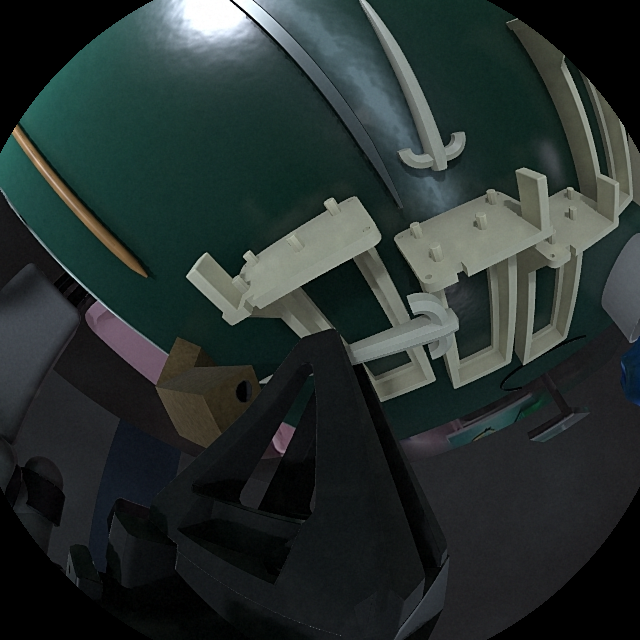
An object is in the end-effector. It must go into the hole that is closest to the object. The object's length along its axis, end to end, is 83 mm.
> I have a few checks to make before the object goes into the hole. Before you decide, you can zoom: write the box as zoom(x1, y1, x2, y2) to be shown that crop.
zoom(200, 330, 300, 430)
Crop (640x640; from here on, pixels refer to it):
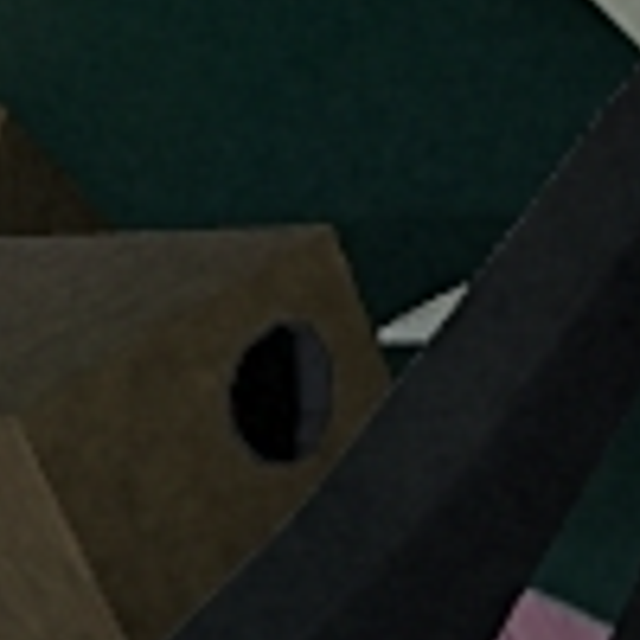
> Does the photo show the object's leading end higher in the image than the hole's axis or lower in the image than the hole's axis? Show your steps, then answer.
Leading end at (383, 335), hole at (283, 392)
Gap along the axis ≈ 3.4 mm
Pushed straight in, it lands at (352, 334)
Its miss has a component of 60.5 px up in the image
Scale that way ≈ 14.37 px/mm
Offset = 60.5 / 14.37 = 4.2 mm
=> Higher
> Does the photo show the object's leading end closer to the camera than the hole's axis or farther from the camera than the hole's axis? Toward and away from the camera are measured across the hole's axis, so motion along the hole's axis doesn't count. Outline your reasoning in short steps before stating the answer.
Leading end at (383, 335), hole at (283, 392)
Gap along the axis ≈ 3.4 mm
Pushed straight in, it lands at (352, 334)
Its miss has a component of 67.4 px farther from the camera
Scale that way ≈ 11.05 px/mm
Offset = 67.4 / 11.05 = 6.1 mm
=> Farther
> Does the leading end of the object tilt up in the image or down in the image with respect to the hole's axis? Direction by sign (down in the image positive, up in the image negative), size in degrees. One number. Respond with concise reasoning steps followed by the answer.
Leading end at (383, 335)
10 mm back along its center line: (495, 304)
If it were straight, that would be at (487, 336)
The difference has a component of 33.0 px up in the image
At about 15.23 px/mm, that's 33.0 / 15.23 = 2.2 mm
Its tail end leans asin(2.2 / 10) = 13° that way, so its leading end points down in the image
=> 13
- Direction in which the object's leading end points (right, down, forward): [-0.86, 0.34, 0.38]
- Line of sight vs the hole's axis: 39°
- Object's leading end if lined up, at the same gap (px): (315, 394)
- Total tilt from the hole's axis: 14°
